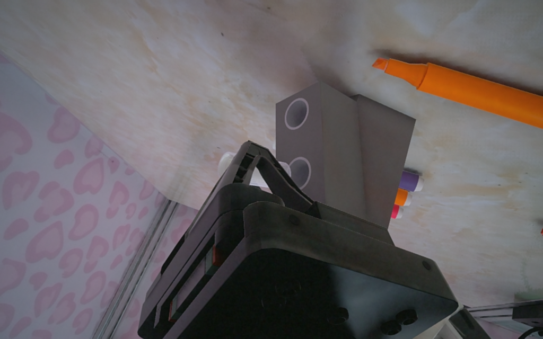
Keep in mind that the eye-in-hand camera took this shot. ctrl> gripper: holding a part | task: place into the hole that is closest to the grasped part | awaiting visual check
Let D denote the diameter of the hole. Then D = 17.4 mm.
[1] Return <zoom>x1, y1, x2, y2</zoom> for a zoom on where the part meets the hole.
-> <zoom>200, 110, 360, 270</zoom>
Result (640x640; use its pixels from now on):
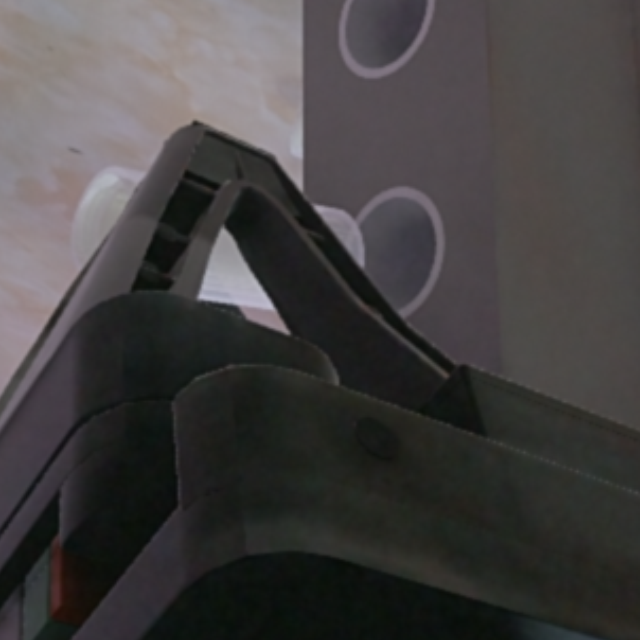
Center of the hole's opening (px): (391, 254)
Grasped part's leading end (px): (328, 262)
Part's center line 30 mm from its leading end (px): (146, 233)
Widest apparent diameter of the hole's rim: 118 px
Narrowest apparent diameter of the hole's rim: 84 px
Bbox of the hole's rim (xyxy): [348, 196, 436, 312]
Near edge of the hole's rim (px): (433, 266)
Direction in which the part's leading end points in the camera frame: [0.78, 0.13, 0.62]
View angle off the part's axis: 50 degrees
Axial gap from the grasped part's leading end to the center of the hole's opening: 13.8 mm
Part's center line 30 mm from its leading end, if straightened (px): (156, 215)
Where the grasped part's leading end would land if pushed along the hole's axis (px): (395, 281)

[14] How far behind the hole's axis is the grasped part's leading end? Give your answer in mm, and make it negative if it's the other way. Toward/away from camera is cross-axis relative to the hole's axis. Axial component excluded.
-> -2.4

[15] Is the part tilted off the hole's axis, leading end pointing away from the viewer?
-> No

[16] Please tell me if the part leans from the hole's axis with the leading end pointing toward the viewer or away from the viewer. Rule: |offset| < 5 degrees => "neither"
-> neither

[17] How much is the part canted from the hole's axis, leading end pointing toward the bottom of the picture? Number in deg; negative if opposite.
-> -5

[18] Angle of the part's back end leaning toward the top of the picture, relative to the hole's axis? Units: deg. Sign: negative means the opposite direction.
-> -5
